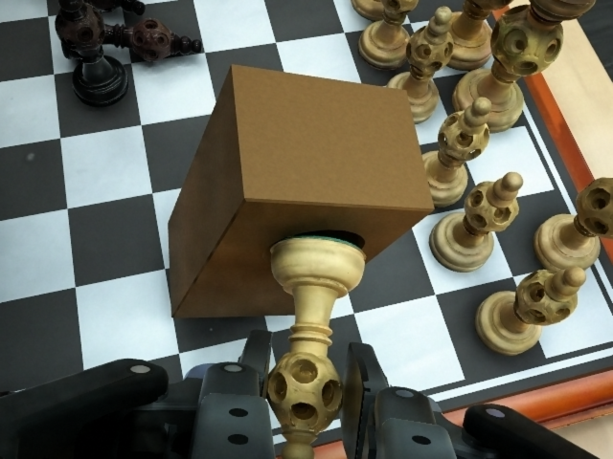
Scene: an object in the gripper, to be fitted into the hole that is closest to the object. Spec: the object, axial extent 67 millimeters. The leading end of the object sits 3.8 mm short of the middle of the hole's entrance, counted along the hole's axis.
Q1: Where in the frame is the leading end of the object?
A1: (318, 251)

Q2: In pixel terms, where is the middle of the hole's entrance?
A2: (314, 250)

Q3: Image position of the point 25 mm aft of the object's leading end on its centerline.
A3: (311, 332)

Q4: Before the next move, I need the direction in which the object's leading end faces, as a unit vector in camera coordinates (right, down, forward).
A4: [0.09, -0.92, 0.38]

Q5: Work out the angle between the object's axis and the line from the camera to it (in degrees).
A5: 69.7

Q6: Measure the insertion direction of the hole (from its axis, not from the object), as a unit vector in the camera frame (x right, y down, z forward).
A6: [-0.13, -0.91, 0.39]

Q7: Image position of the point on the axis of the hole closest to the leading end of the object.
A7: (315, 261)

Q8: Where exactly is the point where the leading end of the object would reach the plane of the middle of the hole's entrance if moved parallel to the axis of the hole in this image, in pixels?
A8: (316, 240)

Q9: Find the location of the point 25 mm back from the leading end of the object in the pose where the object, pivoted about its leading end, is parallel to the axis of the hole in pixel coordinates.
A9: (330, 331)

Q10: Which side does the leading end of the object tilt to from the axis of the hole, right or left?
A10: Right

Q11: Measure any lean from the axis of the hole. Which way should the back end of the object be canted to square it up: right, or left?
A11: It should be canted right.

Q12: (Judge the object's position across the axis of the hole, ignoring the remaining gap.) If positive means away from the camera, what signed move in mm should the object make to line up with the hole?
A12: +9 mm

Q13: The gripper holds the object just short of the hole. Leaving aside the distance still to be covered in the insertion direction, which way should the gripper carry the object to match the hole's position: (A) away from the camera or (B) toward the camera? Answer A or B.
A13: A
